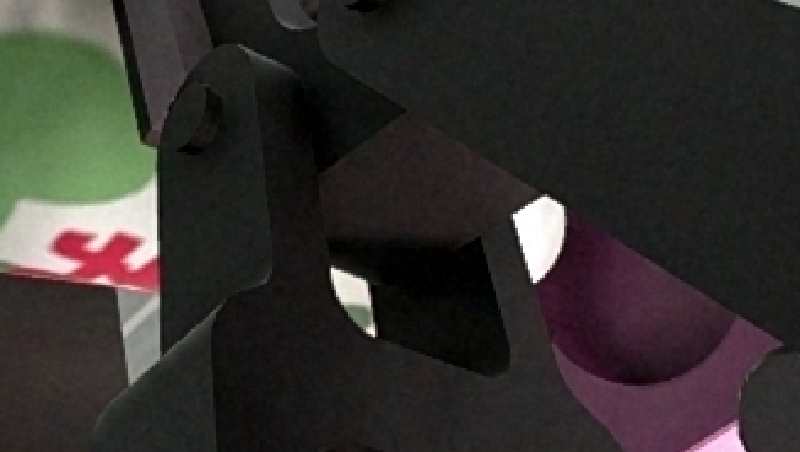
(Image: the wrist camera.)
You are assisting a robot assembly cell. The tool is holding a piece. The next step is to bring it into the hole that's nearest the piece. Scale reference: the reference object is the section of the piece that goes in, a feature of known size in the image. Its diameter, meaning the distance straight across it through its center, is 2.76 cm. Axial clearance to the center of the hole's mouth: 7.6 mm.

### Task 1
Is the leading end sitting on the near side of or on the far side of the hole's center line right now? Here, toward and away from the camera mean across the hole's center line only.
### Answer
far side

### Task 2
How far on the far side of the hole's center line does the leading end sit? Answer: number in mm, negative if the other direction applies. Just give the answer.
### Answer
13.3

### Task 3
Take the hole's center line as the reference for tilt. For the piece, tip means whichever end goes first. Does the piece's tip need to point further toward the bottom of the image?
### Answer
Yes

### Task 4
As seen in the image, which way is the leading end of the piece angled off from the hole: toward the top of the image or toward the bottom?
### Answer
top

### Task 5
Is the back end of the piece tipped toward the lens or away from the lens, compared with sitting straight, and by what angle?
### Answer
Away from the lens, 8°

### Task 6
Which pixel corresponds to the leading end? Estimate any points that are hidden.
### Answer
(517, 226)

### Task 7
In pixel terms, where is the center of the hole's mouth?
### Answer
(629, 261)

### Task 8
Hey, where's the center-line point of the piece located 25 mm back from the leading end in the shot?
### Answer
(392, 190)

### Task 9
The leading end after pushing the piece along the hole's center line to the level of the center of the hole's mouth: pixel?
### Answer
(544, 236)
